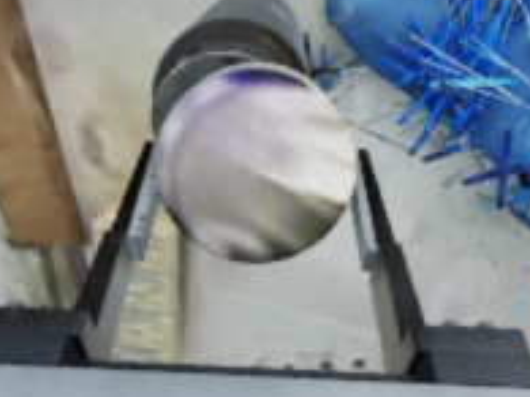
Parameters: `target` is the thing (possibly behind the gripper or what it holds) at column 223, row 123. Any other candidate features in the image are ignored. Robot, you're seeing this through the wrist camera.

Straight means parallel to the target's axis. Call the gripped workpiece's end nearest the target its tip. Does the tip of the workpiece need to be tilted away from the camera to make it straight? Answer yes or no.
no
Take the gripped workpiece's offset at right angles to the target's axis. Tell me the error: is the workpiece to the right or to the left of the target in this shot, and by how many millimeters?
To the right, 15 millimeters
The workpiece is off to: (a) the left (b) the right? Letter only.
b
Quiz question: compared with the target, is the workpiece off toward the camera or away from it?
Away from it
